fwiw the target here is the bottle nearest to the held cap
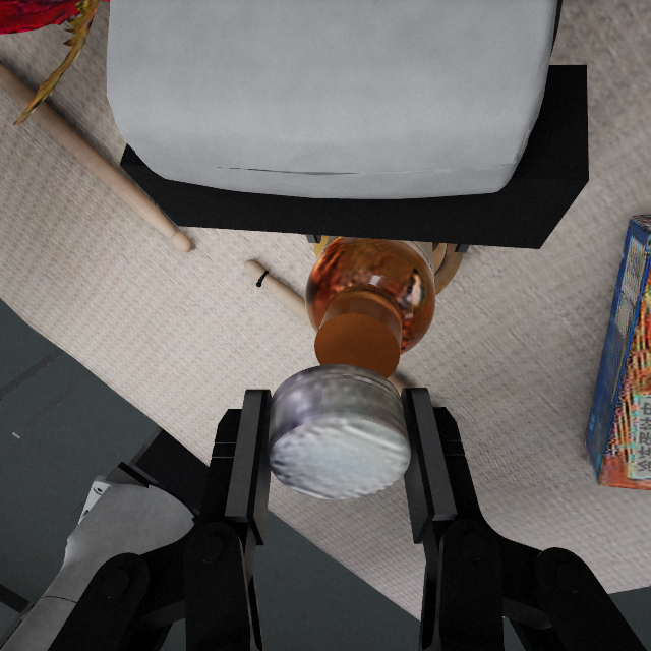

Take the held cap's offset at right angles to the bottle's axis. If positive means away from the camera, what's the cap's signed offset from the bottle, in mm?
-3 mm

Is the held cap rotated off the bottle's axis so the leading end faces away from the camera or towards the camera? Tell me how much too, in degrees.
Towards, 5.2 degrees

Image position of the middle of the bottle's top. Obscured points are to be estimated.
(356, 351)

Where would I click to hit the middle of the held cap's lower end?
(335, 410)

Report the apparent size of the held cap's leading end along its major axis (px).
132 px

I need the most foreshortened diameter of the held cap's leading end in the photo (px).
86 px

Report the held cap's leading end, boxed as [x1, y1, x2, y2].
[269, 363, 401, 449]

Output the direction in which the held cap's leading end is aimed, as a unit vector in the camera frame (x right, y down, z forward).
[-0.01, -0.62, 0.78]

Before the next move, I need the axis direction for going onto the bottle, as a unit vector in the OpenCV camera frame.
[0.23, -0.50, 0.84]

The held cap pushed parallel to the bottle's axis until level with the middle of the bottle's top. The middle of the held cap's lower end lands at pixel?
(356, 344)
